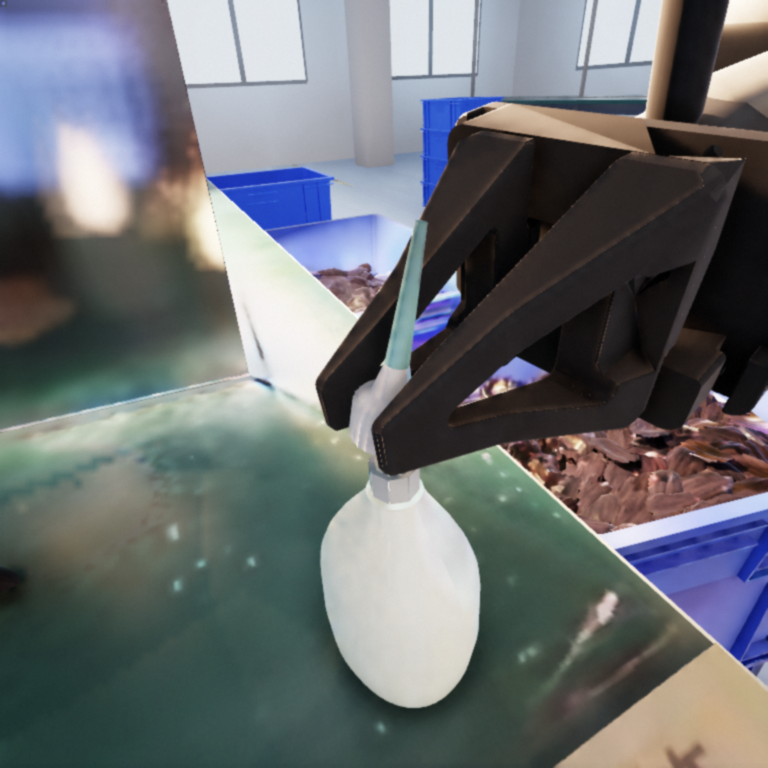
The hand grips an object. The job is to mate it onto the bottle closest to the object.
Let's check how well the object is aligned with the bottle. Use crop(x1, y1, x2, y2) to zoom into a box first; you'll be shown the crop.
crop(250, 260, 530, 540)
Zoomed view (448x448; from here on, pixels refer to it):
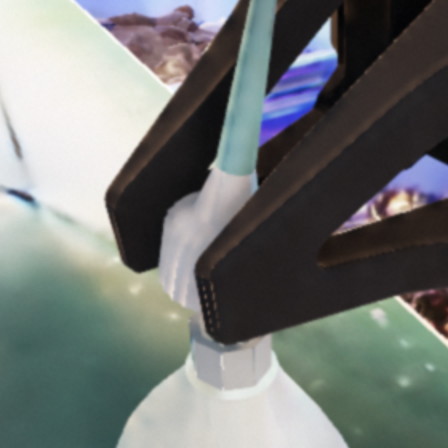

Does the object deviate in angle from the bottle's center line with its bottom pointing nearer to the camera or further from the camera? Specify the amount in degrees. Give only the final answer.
nearer, 1°

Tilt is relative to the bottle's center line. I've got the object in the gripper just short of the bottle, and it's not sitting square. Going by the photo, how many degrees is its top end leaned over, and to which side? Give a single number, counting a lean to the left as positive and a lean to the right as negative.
-10°

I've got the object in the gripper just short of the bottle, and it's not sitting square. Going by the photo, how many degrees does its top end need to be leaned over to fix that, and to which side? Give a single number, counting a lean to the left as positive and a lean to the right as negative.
10°

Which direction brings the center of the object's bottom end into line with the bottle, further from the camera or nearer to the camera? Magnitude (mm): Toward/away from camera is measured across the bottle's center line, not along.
further, 1.7 mm
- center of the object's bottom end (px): (215, 280)
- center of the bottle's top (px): (229, 323)
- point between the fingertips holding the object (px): (158, 272)
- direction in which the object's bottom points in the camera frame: [-0.13, 0.85, 0.51]
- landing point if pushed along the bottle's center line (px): (218, 332)
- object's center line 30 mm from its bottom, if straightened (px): (205, 81)
